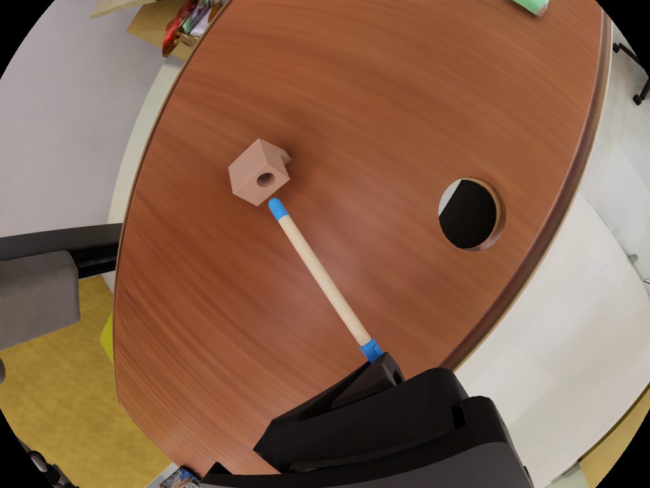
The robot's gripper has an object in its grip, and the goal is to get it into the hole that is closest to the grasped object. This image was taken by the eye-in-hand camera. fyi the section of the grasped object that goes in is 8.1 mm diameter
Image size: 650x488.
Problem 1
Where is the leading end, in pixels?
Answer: (272, 200)
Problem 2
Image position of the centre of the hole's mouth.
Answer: (266, 180)
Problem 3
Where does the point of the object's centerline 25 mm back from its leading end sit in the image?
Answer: (292, 232)
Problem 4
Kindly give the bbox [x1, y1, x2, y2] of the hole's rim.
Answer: [256, 172, 275, 187]
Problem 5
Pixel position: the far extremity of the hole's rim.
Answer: (268, 186)
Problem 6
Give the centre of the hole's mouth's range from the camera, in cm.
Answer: 17.8 cm
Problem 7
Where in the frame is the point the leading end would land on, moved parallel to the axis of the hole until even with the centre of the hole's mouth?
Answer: (264, 177)
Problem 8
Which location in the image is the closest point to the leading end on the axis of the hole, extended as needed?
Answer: (273, 203)
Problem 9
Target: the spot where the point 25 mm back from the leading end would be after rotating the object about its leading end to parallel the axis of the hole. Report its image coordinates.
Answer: (282, 231)
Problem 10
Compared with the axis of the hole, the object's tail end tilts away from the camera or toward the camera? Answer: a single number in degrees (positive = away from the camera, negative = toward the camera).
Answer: 15
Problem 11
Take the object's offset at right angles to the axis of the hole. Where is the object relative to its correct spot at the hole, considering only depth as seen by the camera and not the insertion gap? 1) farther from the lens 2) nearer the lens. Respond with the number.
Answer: 2
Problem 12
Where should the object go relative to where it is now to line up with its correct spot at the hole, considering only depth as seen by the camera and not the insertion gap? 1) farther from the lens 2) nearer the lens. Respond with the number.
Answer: 1
